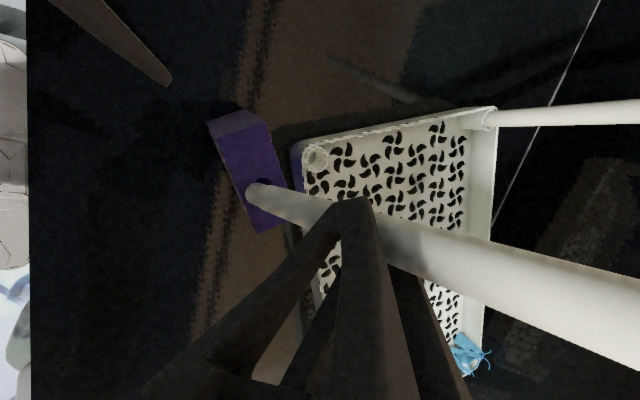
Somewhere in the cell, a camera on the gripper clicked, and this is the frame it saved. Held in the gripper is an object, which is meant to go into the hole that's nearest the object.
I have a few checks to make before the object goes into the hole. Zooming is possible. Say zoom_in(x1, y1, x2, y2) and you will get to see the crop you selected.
zoom_in(210, 150, 310, 250)
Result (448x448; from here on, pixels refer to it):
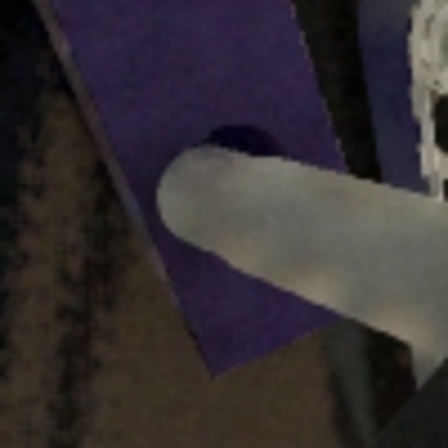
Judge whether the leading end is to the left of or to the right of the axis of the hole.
left
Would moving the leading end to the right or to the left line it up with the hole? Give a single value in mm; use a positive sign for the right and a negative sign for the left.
7.4
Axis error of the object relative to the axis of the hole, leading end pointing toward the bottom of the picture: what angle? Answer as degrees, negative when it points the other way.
10
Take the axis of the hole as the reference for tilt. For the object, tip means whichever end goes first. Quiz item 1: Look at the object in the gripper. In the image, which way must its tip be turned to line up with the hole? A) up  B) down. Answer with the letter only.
A
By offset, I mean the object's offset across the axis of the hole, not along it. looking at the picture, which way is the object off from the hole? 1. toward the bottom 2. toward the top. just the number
2
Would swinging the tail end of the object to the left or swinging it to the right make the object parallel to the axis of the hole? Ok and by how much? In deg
left, 12°
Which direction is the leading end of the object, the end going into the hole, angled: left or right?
left
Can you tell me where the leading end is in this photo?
[201, 194]
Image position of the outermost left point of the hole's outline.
[179, 185]
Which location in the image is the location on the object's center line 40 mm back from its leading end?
[364, 249]
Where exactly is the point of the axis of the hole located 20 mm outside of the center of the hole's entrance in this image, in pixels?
[276, 232]
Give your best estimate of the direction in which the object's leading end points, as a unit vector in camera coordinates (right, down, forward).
[-0.60, -0.16, 0.78]
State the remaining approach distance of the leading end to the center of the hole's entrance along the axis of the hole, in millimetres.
12.2 mm
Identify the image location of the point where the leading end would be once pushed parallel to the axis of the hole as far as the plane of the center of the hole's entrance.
[180, 161]
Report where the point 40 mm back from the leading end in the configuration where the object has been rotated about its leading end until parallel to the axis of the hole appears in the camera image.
[294, 332]
